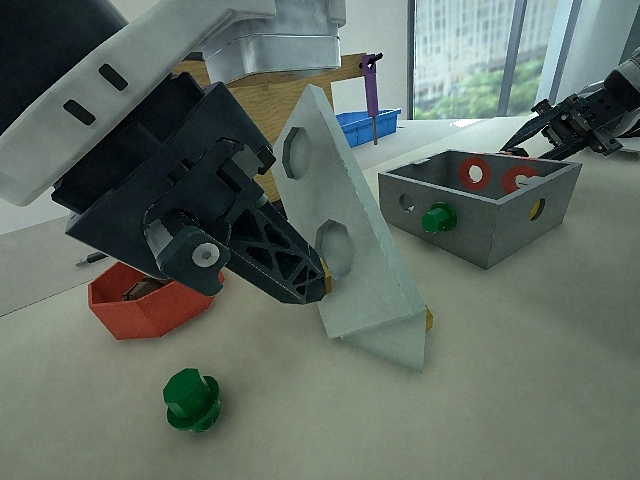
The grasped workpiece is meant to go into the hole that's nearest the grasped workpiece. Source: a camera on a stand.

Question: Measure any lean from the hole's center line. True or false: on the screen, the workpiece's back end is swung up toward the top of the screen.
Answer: False
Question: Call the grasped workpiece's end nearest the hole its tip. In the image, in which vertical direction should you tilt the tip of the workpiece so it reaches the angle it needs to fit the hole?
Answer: Down
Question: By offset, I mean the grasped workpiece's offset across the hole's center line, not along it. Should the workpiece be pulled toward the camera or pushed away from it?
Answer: pulled
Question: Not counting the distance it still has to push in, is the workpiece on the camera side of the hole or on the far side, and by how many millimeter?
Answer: On the far side, 12.7 mm.
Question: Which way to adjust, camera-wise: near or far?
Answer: Near.
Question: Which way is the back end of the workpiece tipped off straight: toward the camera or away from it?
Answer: The back end is tipped away from the camera.
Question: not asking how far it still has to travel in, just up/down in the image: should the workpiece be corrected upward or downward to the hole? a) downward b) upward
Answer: b
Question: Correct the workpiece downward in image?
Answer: No
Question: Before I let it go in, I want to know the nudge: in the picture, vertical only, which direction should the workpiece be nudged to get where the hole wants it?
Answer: Up
